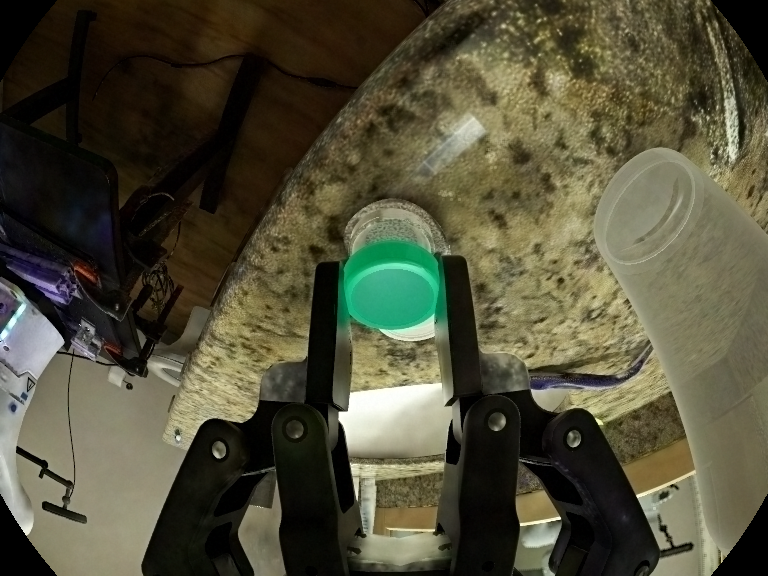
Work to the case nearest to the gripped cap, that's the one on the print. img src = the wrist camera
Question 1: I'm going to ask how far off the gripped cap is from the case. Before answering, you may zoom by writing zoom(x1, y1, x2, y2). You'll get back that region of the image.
zoom(320, 180, 470, 330)
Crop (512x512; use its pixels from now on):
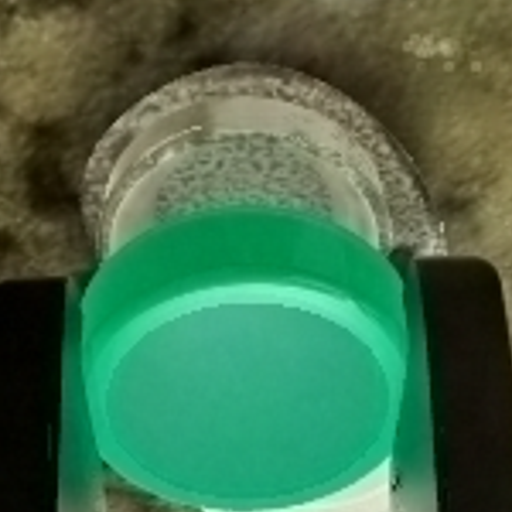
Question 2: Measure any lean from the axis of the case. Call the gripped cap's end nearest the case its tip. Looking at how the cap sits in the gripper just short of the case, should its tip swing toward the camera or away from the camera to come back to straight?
Its tip should swing 3° toward the camera.
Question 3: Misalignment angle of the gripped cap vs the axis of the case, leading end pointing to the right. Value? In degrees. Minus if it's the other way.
-1
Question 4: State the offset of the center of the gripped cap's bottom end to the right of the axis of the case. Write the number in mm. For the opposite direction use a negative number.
0.0
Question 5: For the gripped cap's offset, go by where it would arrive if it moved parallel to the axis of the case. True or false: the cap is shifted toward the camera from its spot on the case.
False
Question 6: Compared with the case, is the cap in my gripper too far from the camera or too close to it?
It's too far from the camera.
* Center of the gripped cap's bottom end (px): (245, 342)
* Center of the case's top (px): (244, 251)
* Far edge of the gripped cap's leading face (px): (247, 453)
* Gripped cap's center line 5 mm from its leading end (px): (247, 380)
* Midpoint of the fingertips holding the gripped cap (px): (245, 328)
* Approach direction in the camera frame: [0.01, -0.74, 0.67]
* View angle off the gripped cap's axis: 43°
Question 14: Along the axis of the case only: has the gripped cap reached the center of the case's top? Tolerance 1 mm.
No
